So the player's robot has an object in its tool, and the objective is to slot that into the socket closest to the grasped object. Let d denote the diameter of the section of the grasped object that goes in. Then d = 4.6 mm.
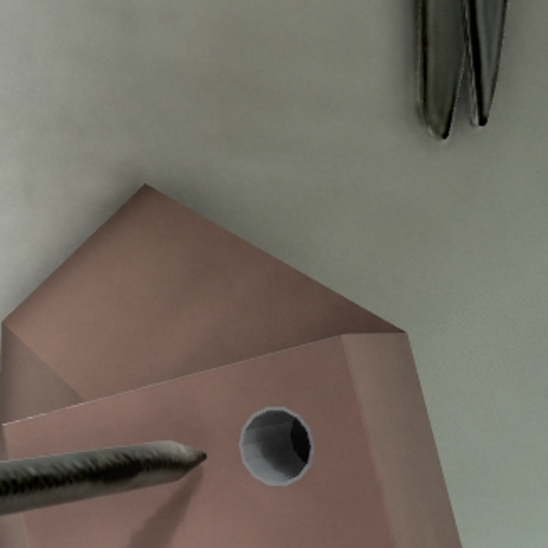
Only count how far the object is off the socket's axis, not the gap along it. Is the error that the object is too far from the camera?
Yes

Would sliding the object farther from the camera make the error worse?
Yes
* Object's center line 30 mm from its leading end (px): (58, 479)
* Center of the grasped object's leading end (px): (203, 455)
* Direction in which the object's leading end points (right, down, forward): [0.48, 0.03, 0.88]
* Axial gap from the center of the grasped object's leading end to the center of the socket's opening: 2.0 mm
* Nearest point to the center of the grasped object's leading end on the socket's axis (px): (269, 447)

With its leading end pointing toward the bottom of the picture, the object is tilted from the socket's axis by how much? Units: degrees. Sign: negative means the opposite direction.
1
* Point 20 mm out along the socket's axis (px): (196, 464)
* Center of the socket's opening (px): (276, 446)
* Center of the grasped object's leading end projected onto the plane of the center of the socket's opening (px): (210, 454)
